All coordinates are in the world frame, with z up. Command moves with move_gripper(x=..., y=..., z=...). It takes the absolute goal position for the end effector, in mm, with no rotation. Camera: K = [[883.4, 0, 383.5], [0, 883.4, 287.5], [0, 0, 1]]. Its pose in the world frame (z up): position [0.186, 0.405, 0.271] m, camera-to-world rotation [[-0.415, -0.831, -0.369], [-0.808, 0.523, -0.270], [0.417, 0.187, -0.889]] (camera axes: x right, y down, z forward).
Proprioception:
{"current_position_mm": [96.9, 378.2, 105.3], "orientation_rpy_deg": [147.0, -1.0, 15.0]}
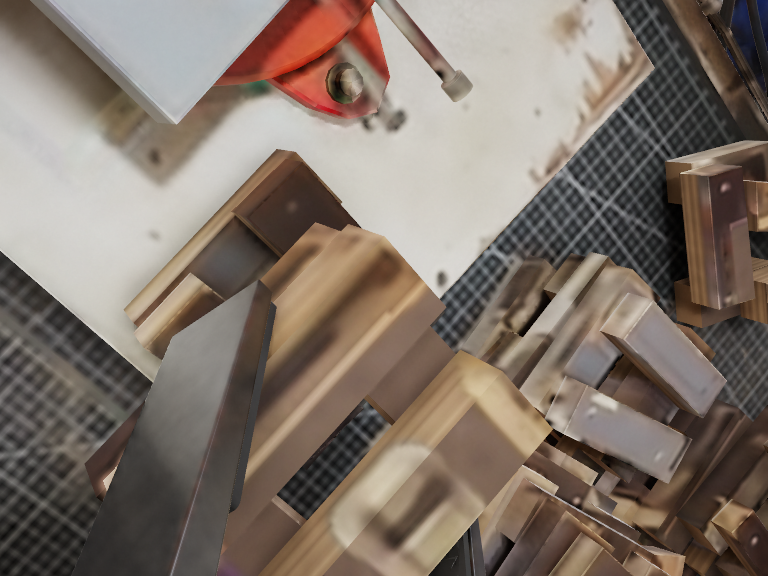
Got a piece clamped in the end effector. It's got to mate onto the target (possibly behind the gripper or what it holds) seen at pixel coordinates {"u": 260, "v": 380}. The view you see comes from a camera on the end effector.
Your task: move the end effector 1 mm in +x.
move_gripper(x=97.9, y=378.2, z=105.3)
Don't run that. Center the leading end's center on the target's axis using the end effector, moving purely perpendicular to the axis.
move_gripper(x=95.4, y=376.2, z=105.3)
